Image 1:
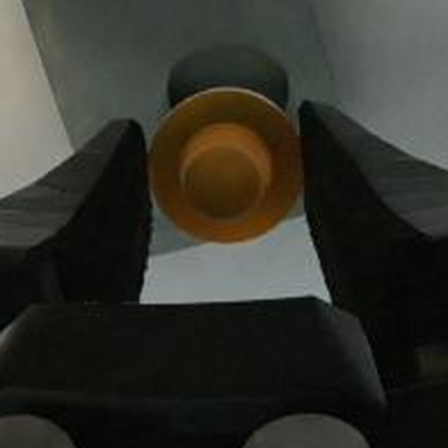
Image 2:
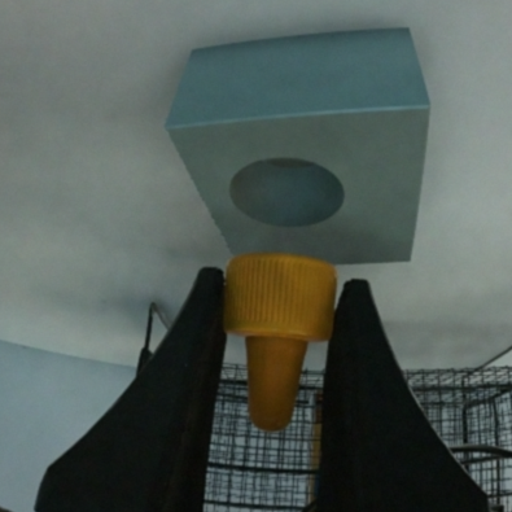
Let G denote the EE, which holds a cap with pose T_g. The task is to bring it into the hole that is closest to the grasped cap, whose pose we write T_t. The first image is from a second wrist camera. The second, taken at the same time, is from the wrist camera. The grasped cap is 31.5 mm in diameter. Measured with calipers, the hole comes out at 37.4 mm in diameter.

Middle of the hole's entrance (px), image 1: (227, 112)
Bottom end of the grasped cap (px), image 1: (227, 159)
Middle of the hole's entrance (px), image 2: (286, 196)
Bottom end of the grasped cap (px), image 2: (282, 267)
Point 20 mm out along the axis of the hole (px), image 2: (282, 249)
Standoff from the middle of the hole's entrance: 27.7 mm
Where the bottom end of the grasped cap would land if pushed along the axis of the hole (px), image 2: (287, 189)
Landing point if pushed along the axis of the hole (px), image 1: (228, 125)

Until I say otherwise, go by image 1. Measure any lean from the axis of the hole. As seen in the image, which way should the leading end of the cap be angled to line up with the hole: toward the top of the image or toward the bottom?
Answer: top

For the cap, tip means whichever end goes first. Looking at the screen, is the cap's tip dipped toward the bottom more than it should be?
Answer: Yes

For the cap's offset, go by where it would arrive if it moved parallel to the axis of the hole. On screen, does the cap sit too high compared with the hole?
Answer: No

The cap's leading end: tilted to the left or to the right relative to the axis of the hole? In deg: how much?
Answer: 1° right
